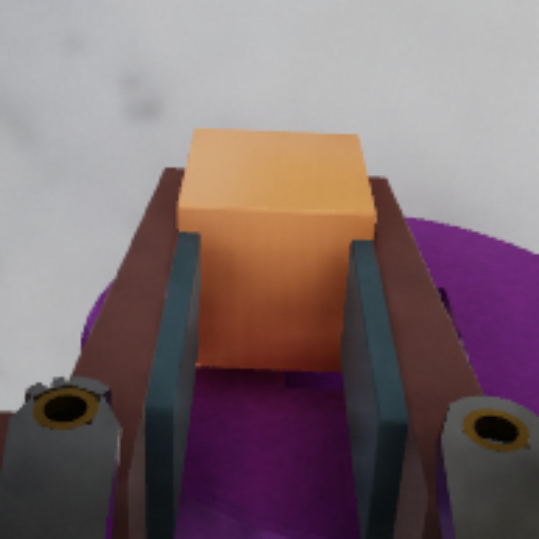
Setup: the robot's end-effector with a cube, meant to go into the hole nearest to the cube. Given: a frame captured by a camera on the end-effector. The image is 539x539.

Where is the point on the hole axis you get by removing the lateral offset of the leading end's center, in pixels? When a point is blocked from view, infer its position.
(373, 322)

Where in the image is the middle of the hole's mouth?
(372, 333)

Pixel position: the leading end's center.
(268, 317)

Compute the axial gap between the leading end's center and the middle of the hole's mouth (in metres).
0.002 m

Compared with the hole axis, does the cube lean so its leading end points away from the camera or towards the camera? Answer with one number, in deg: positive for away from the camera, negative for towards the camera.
1

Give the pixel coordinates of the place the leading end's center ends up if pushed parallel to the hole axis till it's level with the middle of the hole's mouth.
(268, 328)

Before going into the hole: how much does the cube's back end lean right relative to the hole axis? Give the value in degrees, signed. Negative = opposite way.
0

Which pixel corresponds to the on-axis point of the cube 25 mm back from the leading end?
(275, 179)

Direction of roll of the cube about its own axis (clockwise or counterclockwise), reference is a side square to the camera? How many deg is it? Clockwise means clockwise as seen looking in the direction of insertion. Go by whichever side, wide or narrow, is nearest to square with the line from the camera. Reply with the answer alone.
counterclockwise, 1°
